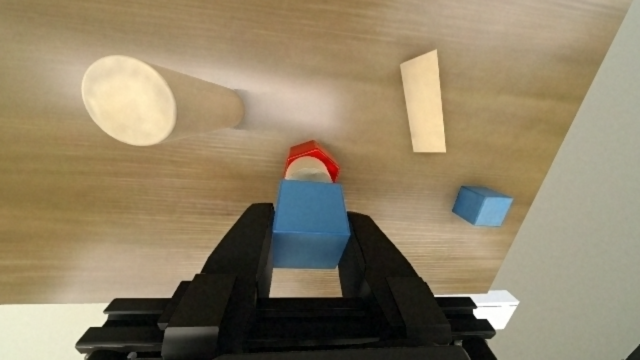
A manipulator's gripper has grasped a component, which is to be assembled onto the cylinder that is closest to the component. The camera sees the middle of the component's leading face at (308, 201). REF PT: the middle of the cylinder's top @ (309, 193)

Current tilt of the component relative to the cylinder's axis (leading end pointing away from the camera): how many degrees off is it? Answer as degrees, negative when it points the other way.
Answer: -21
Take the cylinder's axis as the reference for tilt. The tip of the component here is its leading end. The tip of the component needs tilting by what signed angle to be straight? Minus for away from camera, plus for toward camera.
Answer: -21°
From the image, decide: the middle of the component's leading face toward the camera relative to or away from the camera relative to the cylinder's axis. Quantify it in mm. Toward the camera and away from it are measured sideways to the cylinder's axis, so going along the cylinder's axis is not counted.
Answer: 0.2 mm away
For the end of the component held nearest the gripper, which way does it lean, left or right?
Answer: left
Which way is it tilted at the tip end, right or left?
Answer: right
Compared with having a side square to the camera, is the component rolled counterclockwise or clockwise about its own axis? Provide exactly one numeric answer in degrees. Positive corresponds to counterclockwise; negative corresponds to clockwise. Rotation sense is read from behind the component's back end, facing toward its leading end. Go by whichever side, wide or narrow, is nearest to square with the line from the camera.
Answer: -6
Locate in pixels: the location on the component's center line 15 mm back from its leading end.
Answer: (308, 225)
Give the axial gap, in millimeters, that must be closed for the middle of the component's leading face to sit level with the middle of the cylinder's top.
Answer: 9.6 mm
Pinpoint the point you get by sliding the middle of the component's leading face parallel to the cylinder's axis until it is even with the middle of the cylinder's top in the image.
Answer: (307, 193)
